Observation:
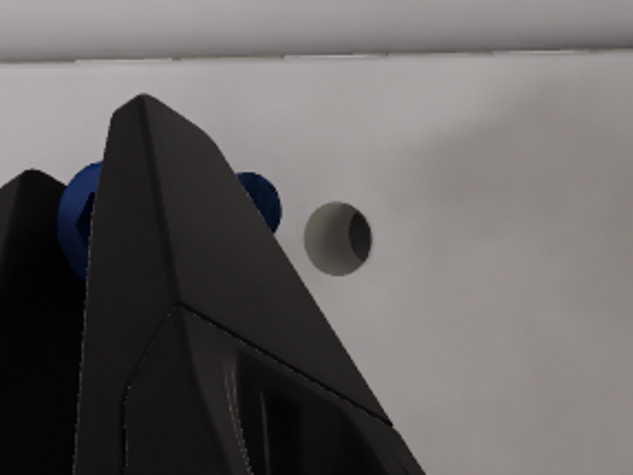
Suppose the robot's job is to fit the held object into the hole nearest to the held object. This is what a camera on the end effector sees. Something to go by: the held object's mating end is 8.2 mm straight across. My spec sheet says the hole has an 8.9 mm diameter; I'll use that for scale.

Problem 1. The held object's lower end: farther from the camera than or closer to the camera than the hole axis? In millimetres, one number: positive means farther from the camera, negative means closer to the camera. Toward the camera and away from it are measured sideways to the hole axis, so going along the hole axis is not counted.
0.3

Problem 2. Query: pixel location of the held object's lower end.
(250,208)

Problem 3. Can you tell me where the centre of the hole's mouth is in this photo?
(336,238)

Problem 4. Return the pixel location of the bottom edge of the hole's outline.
(340,275)

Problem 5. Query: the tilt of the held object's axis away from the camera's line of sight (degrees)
30 deg

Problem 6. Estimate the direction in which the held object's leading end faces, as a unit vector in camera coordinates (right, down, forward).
[0.53, -0.07, 0.84]

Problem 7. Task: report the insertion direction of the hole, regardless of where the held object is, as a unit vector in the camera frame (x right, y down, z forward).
[0.49, -0.04, 0.87]

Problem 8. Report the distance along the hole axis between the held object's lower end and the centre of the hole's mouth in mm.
22.1 mm

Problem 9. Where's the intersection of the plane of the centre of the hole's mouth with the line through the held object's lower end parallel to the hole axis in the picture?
(331,203)
